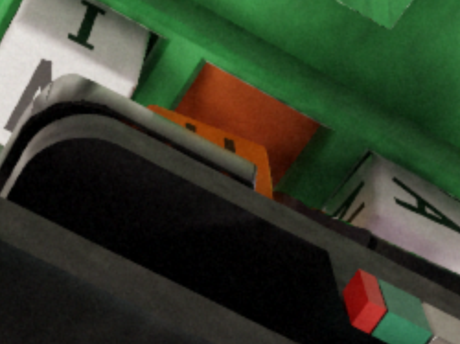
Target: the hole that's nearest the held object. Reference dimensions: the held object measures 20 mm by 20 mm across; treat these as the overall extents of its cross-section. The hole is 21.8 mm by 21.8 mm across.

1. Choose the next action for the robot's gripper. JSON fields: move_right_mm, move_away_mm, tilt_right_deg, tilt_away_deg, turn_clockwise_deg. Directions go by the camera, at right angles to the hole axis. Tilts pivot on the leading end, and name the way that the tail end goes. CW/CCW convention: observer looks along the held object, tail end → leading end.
{"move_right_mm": 6.7, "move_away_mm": -1.3, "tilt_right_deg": -5, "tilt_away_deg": 6, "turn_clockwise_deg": 7}

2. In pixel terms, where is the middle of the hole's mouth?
(230,151)

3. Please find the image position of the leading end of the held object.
(183,177)

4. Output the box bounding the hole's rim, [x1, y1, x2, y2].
[131, 59, 334, 236]

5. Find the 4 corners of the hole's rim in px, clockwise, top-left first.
(203,59), (334,131), (255,236), (131,170)

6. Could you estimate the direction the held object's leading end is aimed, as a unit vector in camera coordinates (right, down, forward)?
[0.05, -0.44, 0.90]

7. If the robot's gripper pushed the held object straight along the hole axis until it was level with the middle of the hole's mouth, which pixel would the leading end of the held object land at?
(187,152)
